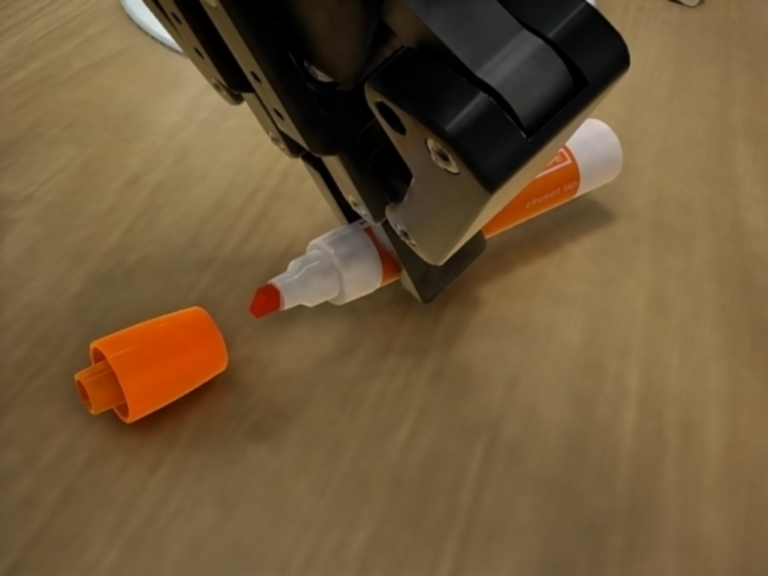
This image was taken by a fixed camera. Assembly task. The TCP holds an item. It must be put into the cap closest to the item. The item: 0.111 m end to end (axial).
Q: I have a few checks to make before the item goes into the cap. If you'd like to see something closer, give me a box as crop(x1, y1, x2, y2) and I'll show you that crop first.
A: crop(90, 220, 320, 450)
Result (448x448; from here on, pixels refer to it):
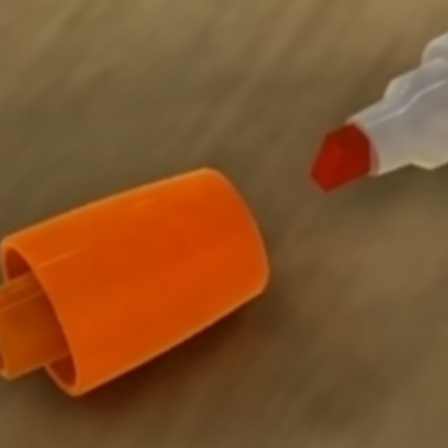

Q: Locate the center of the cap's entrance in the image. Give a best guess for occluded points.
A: x=233, y=230

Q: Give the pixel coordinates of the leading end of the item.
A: x=316, y=174

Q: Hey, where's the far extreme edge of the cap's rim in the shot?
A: x=217, y=237

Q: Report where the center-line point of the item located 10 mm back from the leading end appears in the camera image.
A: x=391, y=140

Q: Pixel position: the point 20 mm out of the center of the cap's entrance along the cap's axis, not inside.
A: x=386, y=161

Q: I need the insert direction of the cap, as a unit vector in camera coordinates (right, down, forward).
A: [-0.79, 0.37, -0.49]

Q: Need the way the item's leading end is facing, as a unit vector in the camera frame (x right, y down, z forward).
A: [-0.79, 0.38, -0.48]

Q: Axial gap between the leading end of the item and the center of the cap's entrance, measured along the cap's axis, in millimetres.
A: 10.6 mm

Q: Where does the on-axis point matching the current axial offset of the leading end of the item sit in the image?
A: x=316, y=192

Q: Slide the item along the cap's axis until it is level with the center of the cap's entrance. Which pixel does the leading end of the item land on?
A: x=233, y=211

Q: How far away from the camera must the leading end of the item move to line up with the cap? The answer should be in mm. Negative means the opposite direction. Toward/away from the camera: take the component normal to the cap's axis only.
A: 2.4

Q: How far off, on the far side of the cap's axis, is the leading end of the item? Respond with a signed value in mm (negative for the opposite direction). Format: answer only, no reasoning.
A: -2.4

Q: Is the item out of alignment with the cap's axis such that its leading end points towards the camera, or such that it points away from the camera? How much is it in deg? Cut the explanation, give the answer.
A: 1 deg away

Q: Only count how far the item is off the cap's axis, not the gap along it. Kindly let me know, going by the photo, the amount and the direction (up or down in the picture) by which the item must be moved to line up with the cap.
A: Down, 1.9 mm

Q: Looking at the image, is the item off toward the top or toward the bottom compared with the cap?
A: It's off toward the top of the image.
